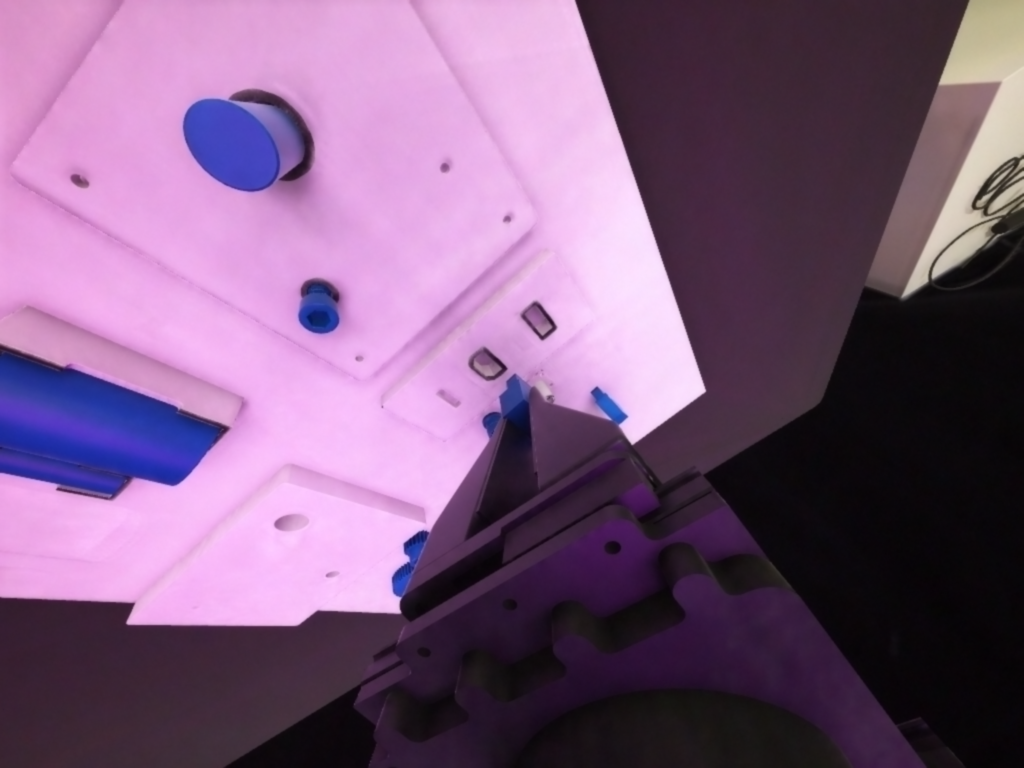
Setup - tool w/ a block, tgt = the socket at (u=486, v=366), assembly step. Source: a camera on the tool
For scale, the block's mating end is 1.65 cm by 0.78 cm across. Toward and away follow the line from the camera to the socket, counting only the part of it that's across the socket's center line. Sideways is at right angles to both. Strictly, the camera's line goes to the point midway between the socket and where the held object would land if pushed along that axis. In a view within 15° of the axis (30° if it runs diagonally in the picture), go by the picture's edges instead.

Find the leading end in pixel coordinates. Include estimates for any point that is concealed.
(521, 388)
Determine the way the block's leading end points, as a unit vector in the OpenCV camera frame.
[-0.12, -0.51, 0.85]
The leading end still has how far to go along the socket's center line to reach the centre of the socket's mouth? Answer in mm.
30.0 mm
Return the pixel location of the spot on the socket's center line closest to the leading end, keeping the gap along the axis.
(504, 401)
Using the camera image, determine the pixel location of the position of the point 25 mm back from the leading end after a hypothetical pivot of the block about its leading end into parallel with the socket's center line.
(542, 424)
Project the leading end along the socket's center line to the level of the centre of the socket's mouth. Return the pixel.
(501, 355)
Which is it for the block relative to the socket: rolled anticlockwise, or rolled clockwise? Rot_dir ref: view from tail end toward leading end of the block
Anticlockwise
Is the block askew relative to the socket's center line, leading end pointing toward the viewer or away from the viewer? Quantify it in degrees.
Away, 12°
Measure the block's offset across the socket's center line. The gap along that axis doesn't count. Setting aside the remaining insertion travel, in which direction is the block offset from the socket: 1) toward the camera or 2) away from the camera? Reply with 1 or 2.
1
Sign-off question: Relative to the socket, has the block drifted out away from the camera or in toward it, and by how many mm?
In toward the camera, 1.8 mm
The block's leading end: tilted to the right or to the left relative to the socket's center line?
Right
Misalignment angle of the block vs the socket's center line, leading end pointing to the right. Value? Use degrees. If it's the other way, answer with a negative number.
8
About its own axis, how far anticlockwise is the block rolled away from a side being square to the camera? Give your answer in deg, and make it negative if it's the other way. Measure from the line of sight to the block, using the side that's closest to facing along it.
30
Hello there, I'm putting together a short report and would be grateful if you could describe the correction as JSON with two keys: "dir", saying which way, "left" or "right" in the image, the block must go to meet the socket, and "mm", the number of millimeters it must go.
{"dir": "left", "mm": 10.0}
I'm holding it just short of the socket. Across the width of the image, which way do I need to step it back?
To the left.
